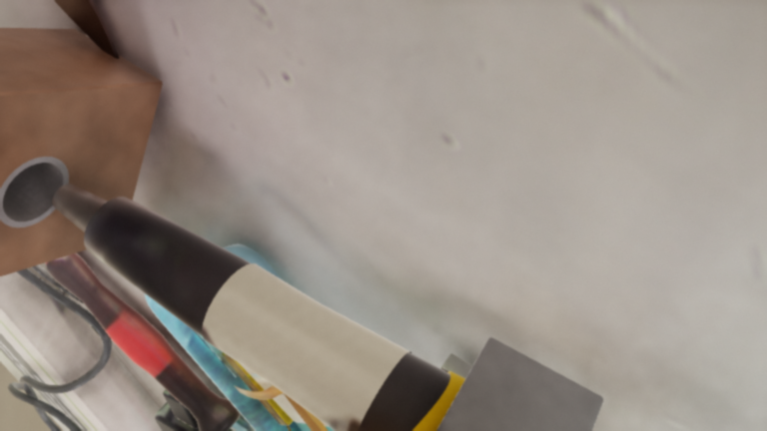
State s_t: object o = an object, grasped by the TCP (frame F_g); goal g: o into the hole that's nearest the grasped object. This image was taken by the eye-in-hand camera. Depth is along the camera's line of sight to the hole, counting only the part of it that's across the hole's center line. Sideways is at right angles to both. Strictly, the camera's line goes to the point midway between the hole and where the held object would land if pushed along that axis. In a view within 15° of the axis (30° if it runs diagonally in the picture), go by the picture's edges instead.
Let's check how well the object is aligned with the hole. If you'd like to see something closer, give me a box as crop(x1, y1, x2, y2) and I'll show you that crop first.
crop(0, 70, 320, 390)
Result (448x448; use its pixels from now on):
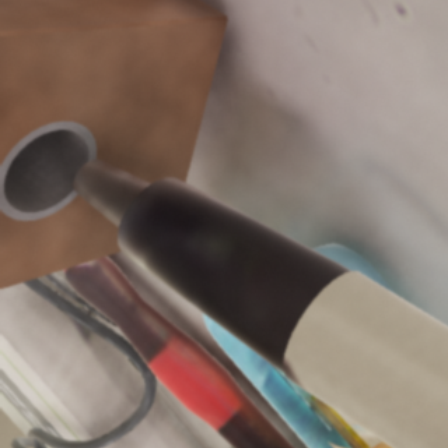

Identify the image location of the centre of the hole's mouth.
(48, 171)

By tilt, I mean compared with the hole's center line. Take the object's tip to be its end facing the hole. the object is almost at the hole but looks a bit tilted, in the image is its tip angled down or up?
its tip is angled down.

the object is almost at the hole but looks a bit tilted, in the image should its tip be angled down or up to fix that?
its tip should be angled up.

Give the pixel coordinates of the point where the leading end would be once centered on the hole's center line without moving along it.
(69, 187)

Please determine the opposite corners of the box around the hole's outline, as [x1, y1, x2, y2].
[3, 129, 88, 212]

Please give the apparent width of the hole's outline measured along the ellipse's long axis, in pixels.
99

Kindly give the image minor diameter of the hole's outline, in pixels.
65

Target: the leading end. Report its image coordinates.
(90, 177)

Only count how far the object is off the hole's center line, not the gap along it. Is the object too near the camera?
No

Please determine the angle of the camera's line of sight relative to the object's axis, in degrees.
53

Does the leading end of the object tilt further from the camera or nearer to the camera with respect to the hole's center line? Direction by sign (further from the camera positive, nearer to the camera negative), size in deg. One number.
-1

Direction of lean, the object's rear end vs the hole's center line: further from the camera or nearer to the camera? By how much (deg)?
1° further

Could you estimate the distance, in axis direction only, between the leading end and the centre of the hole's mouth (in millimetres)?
5

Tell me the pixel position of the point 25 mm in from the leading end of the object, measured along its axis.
(216, 256)
